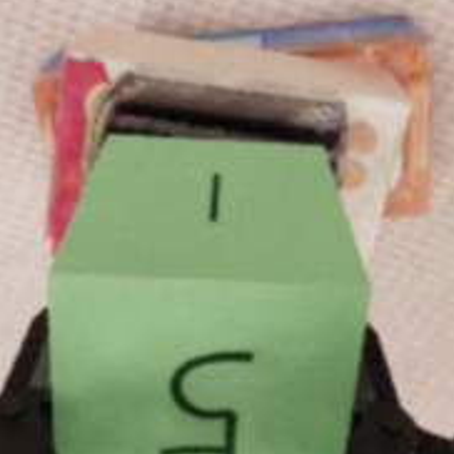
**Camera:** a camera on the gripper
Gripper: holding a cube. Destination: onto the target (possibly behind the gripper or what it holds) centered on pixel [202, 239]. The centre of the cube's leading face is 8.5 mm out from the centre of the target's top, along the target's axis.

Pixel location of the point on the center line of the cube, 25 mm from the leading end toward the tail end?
[208, 280]
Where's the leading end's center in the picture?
[210, 232]
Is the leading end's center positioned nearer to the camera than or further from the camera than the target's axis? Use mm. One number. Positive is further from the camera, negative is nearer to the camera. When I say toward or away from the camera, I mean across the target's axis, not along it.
-8.9
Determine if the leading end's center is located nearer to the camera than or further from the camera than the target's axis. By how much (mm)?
Nearer, 8.9 mm
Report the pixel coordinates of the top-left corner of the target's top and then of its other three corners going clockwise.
[84, 121], [347, 157], [309, 346], [72, 313]
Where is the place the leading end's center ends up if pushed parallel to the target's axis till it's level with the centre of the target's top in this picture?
[212, 218]
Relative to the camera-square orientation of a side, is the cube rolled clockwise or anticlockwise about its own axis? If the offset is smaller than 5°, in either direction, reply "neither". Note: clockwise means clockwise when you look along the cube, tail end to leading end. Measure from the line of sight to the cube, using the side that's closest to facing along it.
neither
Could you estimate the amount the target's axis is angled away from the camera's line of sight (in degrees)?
34°
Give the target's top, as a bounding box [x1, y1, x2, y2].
[72, 121, 347, 346]
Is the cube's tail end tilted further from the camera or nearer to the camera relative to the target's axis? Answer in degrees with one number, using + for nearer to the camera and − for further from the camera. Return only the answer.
-1
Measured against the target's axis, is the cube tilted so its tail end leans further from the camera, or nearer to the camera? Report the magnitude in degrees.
Further, 1°
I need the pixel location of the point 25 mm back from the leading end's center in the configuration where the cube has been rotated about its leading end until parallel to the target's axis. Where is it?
[204, 279]
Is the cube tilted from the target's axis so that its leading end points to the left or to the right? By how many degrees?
Left, 3°
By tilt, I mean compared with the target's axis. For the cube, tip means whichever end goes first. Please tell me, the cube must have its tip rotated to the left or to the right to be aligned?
To the right.
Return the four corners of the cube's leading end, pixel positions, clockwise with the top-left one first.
[107, 133], [324, 144], [303, 320], [107, 311]
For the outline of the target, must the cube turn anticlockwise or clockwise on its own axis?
Clockwise
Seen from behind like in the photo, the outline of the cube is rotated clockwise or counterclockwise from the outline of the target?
counterclockwise
